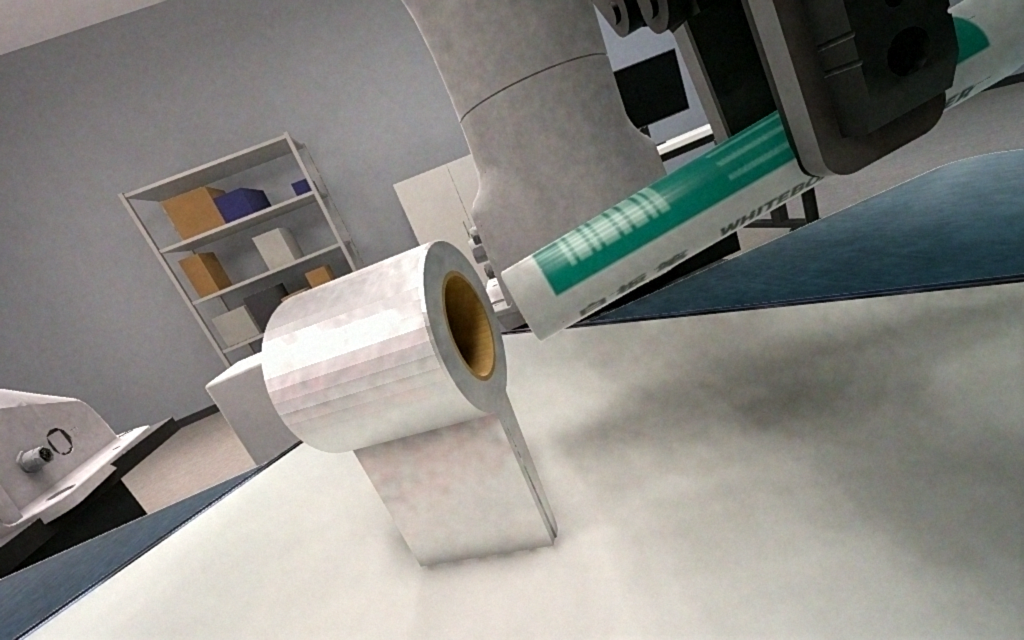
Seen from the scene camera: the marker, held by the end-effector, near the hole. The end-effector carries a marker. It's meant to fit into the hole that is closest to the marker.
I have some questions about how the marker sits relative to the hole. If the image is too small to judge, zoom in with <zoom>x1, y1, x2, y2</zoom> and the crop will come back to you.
<zoom>290, 30, 810, 550</zoom>
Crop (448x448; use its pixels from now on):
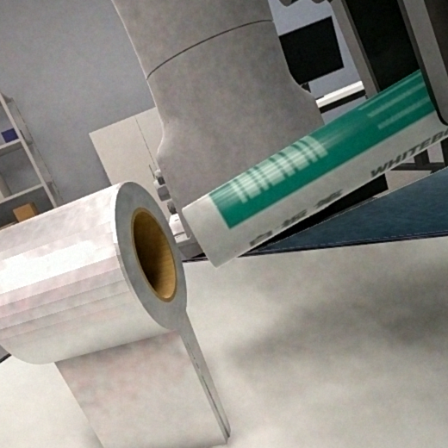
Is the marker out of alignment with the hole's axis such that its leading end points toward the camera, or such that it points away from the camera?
toward
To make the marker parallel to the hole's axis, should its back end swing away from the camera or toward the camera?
toward
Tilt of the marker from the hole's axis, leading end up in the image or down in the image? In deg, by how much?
down, 12 degrees
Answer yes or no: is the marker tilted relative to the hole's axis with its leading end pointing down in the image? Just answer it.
yes
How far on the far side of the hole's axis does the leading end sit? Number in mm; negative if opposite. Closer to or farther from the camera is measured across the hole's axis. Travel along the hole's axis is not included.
12.1
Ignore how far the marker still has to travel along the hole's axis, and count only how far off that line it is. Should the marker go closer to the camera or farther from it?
Closer
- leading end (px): [198, 239]
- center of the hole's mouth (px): [156, 254]
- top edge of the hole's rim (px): [142, 211]
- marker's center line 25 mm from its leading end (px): [287, 187]
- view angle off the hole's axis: 69 degrees
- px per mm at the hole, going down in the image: 4.5
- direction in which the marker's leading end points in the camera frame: [-0.86, 0.50, 0.08]
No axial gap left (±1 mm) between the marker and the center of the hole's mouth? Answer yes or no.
no
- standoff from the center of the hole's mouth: 7.1 mm
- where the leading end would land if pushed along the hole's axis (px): [172, 247]
